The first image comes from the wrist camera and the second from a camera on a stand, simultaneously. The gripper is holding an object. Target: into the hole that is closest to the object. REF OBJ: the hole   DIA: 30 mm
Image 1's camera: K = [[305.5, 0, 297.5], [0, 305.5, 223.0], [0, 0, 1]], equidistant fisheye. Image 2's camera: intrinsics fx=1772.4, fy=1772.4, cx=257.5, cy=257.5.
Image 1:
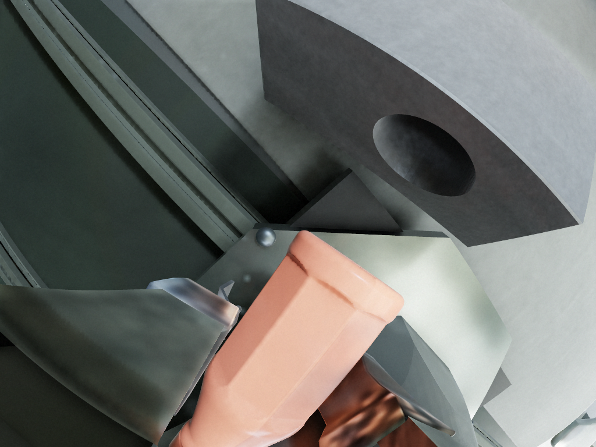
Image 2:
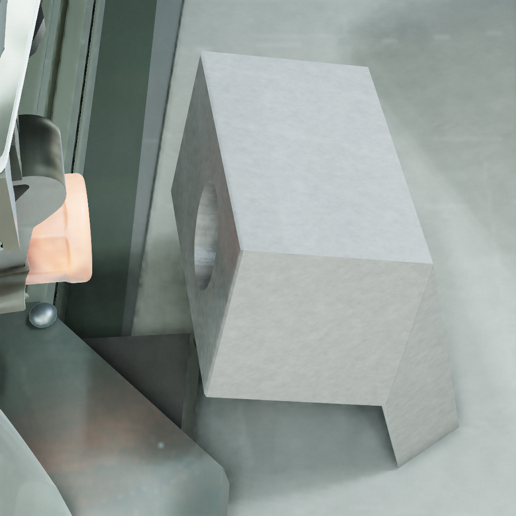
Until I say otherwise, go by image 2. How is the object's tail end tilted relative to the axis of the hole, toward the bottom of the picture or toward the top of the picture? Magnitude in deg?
Down, 9 degrees
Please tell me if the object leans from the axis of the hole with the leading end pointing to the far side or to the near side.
Near side
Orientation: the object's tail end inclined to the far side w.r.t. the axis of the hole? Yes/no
Yes
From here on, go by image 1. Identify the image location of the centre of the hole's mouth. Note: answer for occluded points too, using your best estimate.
(422, 158)
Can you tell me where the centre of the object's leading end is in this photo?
(355, 263)
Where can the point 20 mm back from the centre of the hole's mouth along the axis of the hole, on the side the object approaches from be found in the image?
(383, 220)
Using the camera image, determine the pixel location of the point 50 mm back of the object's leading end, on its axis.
(238, 415)
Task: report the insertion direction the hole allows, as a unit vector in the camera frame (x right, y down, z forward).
[0.59, -0.79, 0.16]
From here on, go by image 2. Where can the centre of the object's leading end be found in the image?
(87, 227)
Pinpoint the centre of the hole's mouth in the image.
(205, 235)
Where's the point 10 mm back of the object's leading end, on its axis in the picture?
(49, 230)
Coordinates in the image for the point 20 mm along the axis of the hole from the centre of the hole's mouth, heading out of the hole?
(132, 230)
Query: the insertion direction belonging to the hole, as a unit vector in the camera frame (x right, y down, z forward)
[0.97, 0.07, 0.23]
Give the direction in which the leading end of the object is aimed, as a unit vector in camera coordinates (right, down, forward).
[0.99, -0.08, 0.15]
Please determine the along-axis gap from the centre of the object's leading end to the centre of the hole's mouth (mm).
32.2 mm
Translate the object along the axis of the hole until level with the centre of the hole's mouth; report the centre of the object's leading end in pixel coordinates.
(206, 235)
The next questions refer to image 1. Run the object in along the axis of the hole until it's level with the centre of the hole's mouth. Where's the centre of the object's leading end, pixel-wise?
(422, 158)
